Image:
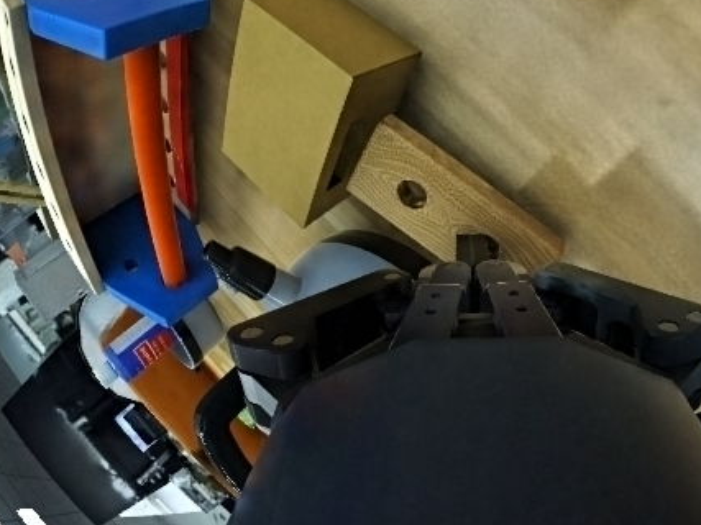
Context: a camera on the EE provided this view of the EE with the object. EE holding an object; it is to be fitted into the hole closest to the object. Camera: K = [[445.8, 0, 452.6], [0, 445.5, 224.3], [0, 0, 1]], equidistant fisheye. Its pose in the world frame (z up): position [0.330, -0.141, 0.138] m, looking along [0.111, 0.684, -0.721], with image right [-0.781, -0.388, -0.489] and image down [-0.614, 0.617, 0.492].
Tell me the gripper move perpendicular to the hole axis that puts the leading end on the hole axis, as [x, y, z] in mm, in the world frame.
[0.2, 3.8, 5.0]

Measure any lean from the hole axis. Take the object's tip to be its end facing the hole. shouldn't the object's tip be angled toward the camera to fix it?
no

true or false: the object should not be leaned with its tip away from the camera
false

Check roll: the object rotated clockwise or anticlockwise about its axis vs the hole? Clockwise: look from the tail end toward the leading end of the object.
Clockwise

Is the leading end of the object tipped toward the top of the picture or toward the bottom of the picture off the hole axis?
Down

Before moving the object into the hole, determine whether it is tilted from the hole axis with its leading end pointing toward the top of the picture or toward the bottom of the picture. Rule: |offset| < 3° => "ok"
Down

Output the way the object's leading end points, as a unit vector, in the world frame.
[0.99, -0.08, 0.14]

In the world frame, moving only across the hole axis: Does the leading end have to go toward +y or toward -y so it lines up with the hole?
+y

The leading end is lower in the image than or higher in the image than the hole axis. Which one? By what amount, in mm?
6.2 mm higher

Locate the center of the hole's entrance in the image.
(346, 154)

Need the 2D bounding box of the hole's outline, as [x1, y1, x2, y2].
[326, 113, 369, 191]

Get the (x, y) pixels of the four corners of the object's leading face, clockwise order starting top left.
(378, 121), (390, 111), (356, 178), (344, 189)

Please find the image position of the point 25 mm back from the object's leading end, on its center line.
(413, 186)

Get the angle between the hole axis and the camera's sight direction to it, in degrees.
69

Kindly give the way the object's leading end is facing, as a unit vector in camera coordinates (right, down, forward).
[-0.81, -0.59, -0.05]

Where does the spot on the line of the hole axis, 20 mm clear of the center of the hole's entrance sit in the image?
(380, 183)

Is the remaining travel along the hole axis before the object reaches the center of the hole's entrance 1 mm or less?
No

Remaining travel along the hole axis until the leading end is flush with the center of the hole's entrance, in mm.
5.9 mm

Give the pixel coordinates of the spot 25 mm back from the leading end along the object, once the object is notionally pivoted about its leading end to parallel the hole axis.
(410, 189)

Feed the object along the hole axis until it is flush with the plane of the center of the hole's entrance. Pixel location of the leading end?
(356, 143)

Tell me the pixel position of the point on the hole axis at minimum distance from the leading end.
(356, 163)
